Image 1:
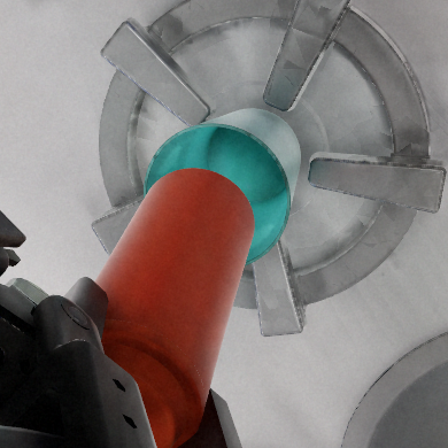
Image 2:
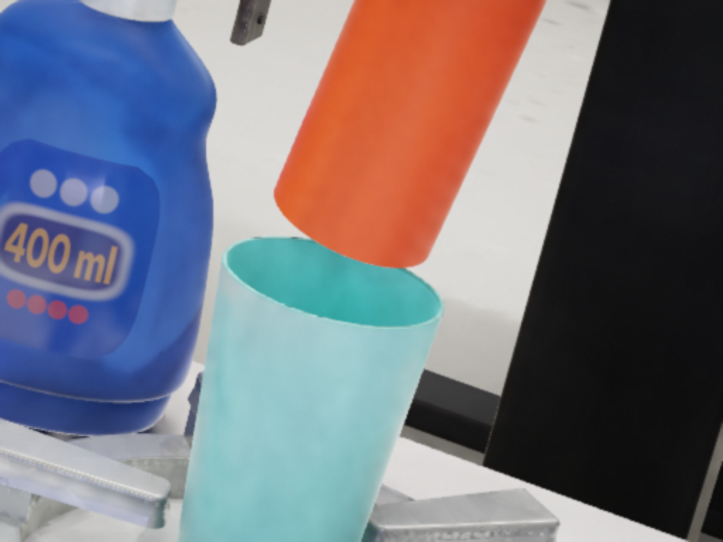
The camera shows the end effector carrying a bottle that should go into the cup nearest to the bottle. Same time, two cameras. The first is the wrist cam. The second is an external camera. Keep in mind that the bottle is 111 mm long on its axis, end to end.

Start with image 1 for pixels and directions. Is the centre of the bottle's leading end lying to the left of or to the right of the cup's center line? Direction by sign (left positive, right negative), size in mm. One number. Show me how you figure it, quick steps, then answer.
Leading end at [197, 220], cup at [214, 198]
Gap along the axis ≈ 14.6 mm
Pushed straight in, it lands at [208, 208]
Its miss has a component of 5.8 px left
Scale that way ≈ 3.09 px/mm
Offset = 5.8 / 3.09 = 1.9 mm
Answer: 1.9
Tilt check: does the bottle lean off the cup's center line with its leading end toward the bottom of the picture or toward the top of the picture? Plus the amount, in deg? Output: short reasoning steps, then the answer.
Leading end at [197, 220]
50 mm back along its center line: [159, 310]
If it were straight, that would be at [148, 276]
The difference has a component of 33.5 px toward the bottom of the picture
At about 3.79 px/mm, that's 33.5 / 3.79 = 8.8 mm
Its rear end leans asin(8.8 / 50) = 10° that way, so its leading end points toward the top of the picture
Answer: up, 10°
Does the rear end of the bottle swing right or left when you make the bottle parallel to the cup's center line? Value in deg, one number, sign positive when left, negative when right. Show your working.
Leading end at [197, 220]
50 mm back along its center line: [159, 310]
If it were straight, that would be at [148, 276]
The difference has a component of 10.4 px right
At about 3.91 px/mm, that's 10.4 / 3.91 = 2.7 mm
Its rear end leans asin(2.7 / 50) = 3° that way, so its leading end points left
Answer: 3
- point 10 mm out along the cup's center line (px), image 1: [207, 206]
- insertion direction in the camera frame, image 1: [0.29, -0.28, 0.91]
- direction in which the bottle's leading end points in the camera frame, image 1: [0.24, -0.45, 0.86]
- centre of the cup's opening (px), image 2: [333, 280]
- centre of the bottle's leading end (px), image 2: [351, 222]
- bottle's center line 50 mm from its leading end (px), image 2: [445, 10]
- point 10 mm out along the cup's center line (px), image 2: [345, 236]
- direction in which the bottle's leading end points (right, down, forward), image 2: [-0.37, 0.83, 0.42]
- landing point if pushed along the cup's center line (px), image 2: [334, 287]
